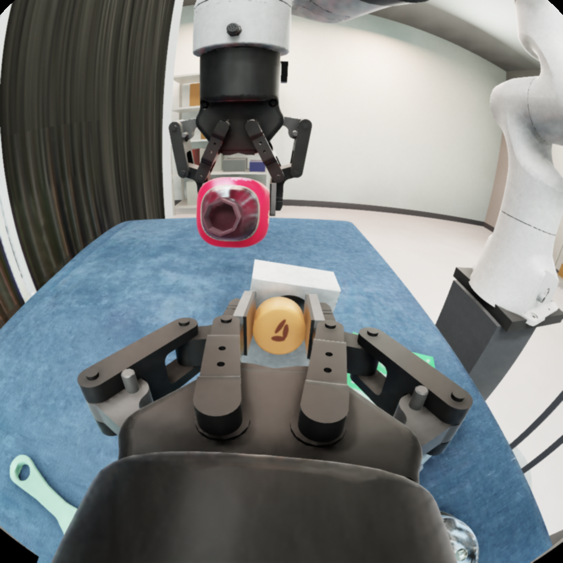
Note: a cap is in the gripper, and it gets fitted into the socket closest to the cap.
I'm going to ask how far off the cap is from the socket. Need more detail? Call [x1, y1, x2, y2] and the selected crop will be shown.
[220, 230, 350, 360]
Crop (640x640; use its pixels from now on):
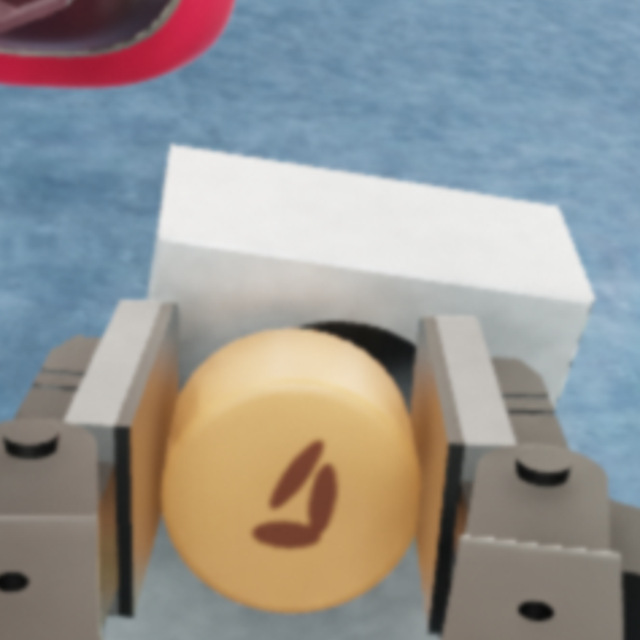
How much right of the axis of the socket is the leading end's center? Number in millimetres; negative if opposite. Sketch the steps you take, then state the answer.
Leading end at (290, 442), socket at (332, 422)
Gap along the axis ≈ 6.4 mm
Pushed straight in, it lands at (289, 411)
Its miss has a component of 42.2 px left
Scale that way ≈ 7.72 px/mm
Offset = 42.2 / 7.72 = 5.5 mm
Answer: -5.5
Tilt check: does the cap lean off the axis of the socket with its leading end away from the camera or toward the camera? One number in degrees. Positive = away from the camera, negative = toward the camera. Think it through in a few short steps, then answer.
If it were straight, the cap would be seen about 39° from end-on
It's seen about 23° from end-on
Its tail end leans 39 - 23 = 16° toward the camera, so its leading end points away from the camera
Answer: +16
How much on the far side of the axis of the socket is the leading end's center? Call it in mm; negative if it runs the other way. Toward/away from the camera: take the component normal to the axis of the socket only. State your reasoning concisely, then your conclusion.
Leading end at (290, 442), socket at (332, 422)
Gap along the axis ≈ 6.4 mm
Pushed straight in, it lands at (289, 411)
Its miss has a component of 13.5 px toward the camera
Scale that way ≈ 6.08 px/mm
Offset = 13.5 / 6.08 = 2.2 mm
Answer: -2.2
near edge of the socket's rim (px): (327, 321)
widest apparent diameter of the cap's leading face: 242 px
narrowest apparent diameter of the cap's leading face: 221 px
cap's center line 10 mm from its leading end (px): (291, 476)
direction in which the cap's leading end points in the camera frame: [-0.02, -0.26, 0.97]
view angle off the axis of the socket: 38°
